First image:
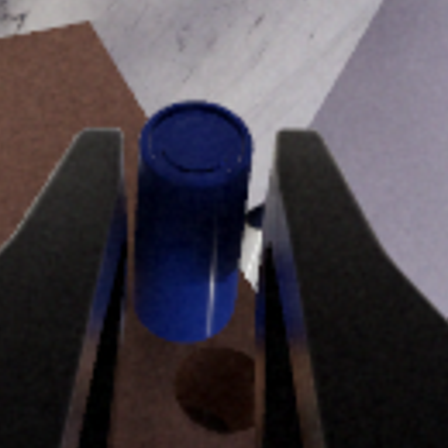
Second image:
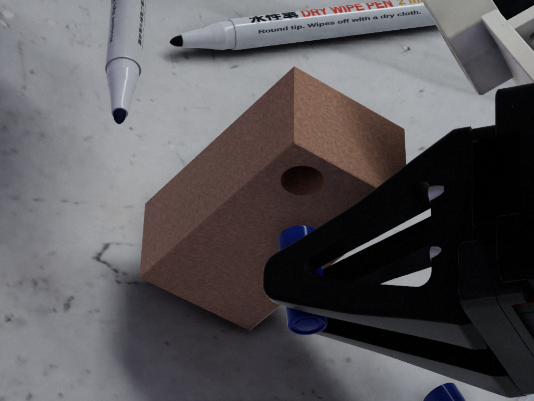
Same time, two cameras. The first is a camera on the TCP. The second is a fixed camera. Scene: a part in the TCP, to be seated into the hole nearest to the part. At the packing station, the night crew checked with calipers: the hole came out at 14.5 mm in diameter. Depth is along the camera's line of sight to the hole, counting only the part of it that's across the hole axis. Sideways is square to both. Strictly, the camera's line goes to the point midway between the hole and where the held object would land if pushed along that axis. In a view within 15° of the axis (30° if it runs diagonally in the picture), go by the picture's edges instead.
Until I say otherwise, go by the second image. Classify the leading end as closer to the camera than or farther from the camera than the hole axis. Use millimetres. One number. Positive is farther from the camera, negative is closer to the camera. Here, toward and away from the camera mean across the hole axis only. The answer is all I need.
11
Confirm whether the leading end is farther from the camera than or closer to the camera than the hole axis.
Farther
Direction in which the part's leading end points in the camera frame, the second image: [-0.07, -0.84, 0.54]
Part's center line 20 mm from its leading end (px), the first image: x=190, y=214
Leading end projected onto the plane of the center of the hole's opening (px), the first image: x=160, y=352
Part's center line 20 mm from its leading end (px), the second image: x=303, y=288
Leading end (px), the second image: x=299, y=236
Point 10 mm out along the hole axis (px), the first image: x=240, y=357
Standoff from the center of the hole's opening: 15 mm
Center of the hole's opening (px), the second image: x=302, y=180
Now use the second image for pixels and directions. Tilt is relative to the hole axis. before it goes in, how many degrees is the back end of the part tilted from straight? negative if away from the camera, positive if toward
-9°
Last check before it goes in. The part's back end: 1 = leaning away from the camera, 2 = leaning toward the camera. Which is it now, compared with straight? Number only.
1
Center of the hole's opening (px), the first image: x=223, y=389
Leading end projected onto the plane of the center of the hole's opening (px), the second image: x=299, y=201
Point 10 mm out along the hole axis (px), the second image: x=302, y=203
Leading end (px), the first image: x=183, y=299
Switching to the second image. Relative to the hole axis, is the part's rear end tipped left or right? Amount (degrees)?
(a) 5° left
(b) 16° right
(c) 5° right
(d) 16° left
c
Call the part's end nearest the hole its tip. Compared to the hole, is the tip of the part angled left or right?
Left.
